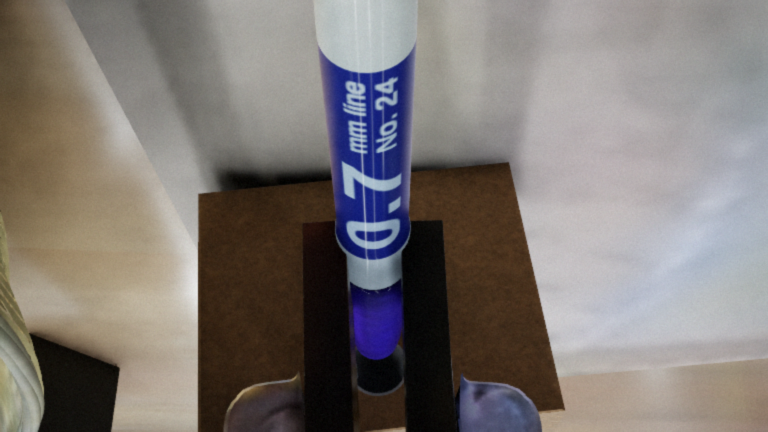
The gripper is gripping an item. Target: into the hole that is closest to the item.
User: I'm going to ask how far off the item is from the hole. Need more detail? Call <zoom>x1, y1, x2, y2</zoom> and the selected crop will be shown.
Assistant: <zoom>260, 130, 510, 380</zoom>
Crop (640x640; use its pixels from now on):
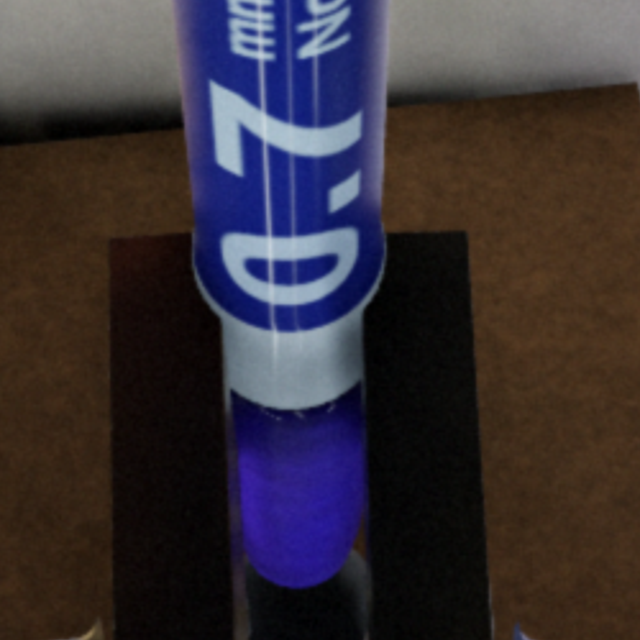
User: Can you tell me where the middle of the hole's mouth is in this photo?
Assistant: [302, 605]
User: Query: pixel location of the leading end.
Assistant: [297, 534]
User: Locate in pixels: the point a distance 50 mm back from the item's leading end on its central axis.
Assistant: [289, 287]
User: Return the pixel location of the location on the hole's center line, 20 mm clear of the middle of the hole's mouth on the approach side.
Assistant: [296, 517]
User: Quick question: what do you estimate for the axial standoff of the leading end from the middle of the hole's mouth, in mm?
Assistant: 17.0 mm
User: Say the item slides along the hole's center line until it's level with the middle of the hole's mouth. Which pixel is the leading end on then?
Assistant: [302, 607]
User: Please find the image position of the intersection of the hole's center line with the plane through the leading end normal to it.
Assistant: [297, 531]
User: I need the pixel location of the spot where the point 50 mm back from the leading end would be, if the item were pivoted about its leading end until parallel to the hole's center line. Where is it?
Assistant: [279, 232]
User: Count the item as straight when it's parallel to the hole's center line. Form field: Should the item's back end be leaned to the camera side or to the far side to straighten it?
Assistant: The back end should be leaned 4.7° to the far side.
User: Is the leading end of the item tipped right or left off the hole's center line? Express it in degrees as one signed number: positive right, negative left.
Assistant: -0.5
